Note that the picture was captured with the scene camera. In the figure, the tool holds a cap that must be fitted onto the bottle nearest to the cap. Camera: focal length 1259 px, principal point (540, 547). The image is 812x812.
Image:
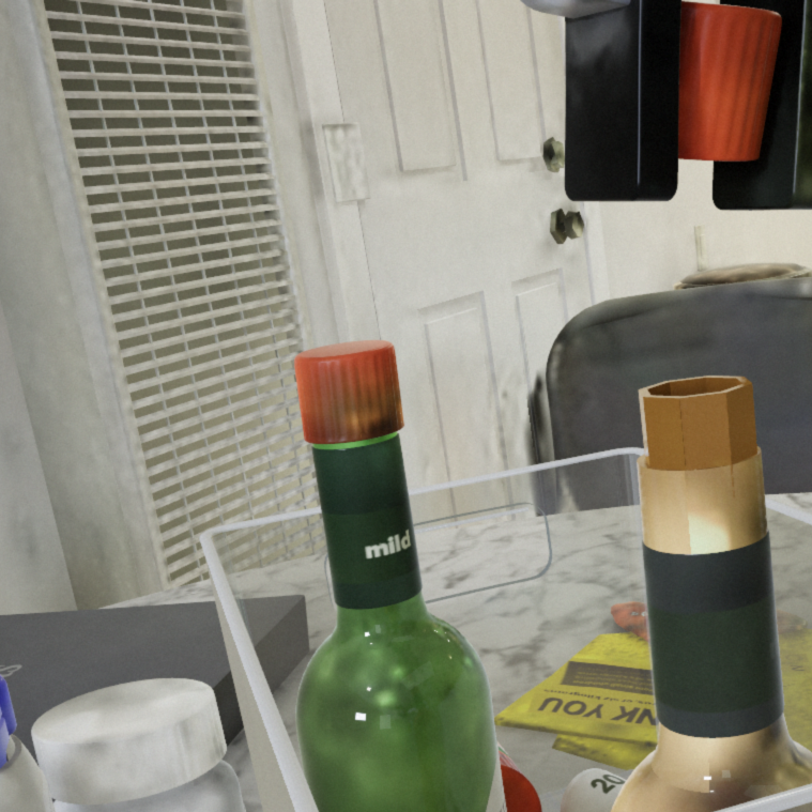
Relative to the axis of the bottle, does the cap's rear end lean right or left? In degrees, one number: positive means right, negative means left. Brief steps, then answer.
Bottom at (683, 153)
20 mm back along its center line: (696, 14)
If it were straight, that would be at (671, 16)
The difference has a component of 24.9 px right
At about 6.72 px/mm, that's 24.9 / 6.72 = 3.7 mm
Its rear end leans asin(3.7 / 20) = 11° that way, so its bottom points left
Answer: 11
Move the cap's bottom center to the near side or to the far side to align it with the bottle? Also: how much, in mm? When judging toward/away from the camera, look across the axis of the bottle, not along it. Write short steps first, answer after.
Bottom at (683, 153), bottle at (694, 386)
Gap along the axis ≈ 36.2 mm
Pushed straight on, it lands at (702, 383)
Its miss has a component of 2.3 px to the far side
Scale that way ≈ 1.05 px/mm
Offset = 2.3 / 1.05 = 2.2 mm
Answer: near side, 2.2 mm
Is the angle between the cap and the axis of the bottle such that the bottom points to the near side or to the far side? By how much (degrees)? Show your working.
If it were straight, the cap would be seen about 90° from end-on
It's seen about 86° from end-on
Its rear end leans 90 - 86 = 4° to the near side, so its bottom points to the far side
Answer: far side, 4°
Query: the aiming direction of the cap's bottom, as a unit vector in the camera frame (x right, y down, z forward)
[-0.06, 0.93, 0.37]
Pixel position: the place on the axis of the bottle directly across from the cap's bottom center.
(674, 154)
